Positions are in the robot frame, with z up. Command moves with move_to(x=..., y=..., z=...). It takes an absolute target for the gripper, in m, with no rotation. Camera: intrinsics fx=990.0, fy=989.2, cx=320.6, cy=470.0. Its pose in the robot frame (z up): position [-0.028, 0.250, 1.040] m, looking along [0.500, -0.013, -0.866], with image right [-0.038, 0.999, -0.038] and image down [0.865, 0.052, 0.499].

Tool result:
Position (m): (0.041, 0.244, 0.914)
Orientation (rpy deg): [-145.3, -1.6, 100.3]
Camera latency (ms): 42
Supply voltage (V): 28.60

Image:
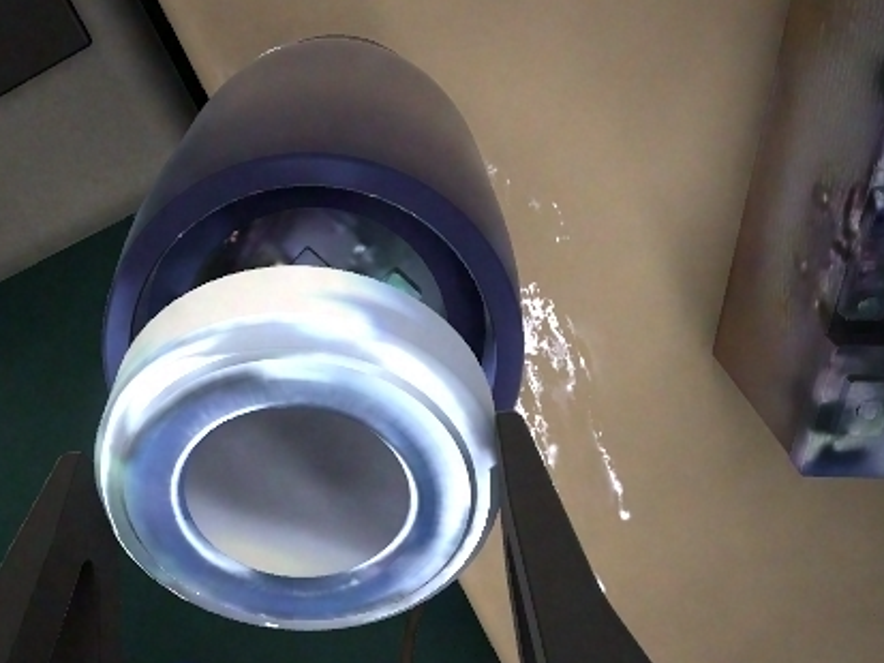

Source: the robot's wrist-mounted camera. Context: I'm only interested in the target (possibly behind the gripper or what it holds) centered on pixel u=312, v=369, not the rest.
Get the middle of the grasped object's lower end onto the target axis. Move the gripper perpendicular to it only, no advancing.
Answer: move_to(x=0.037, y=0.245, z=0.914)

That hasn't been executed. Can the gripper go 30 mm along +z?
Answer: move_to(x=0.041, y=0.244, z=0.944)
